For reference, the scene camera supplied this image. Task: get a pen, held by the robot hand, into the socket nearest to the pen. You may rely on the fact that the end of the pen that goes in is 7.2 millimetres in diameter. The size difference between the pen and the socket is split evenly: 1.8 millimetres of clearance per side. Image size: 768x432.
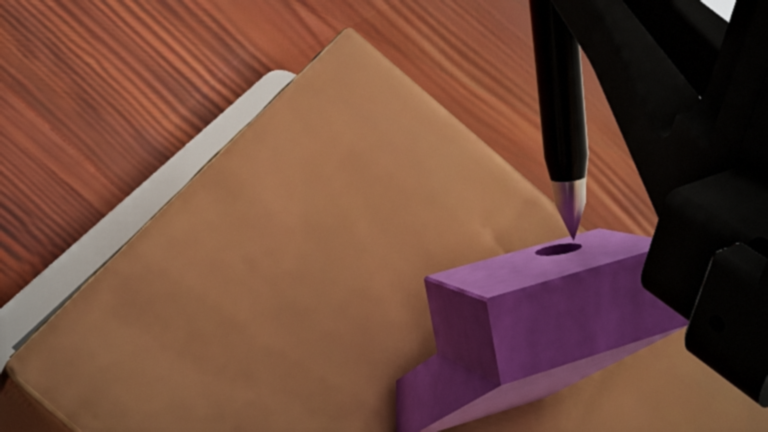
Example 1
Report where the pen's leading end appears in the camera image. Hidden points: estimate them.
(573, 241)
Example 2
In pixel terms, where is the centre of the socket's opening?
(558, 249)
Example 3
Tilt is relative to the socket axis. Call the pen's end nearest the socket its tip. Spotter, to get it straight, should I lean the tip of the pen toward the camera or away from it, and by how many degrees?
Toward the camera, 5°
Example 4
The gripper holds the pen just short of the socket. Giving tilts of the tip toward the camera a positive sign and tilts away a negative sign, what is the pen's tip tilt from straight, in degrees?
-5°
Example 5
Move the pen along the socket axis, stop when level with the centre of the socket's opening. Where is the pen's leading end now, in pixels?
(574, 248)
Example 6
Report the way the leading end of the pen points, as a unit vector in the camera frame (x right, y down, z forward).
[0.13, 0.96, 0.26]
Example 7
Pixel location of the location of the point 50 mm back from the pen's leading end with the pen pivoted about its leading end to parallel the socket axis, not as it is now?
(538, 20)
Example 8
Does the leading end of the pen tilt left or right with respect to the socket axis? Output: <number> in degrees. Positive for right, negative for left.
-4
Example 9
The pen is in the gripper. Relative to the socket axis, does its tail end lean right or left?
Right
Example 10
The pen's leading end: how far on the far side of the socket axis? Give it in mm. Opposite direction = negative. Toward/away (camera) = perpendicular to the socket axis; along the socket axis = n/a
-1.0
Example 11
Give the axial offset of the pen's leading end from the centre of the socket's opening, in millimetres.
1.6 mm
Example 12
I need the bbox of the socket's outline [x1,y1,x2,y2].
[535, 243, 581, 255]
